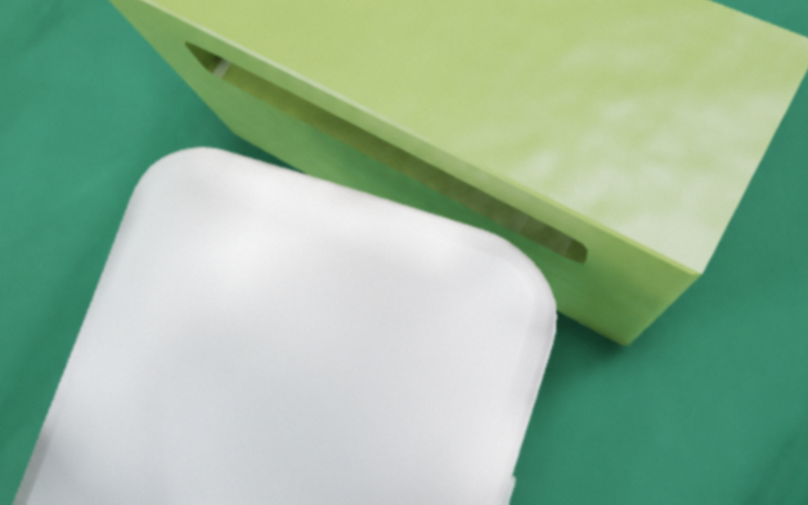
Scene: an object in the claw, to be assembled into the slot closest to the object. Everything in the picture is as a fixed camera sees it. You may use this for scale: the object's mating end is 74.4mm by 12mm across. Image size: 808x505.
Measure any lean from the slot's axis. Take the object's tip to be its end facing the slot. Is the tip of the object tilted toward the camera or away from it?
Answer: toward
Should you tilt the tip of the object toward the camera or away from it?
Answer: away
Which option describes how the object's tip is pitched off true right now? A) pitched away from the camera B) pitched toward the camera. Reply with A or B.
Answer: B
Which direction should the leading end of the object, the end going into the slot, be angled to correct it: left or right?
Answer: right
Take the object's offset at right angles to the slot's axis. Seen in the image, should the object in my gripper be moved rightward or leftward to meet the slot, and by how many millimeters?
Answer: Leftward, 1.2 mm
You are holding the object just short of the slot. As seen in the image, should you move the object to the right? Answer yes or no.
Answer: No
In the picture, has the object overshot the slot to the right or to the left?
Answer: It has overshot to the right.
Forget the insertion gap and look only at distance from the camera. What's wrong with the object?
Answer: Too close to the camera.
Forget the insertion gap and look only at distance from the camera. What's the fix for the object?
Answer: Move it away from the camera.
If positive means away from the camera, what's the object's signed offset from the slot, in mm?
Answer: -3.2 mm
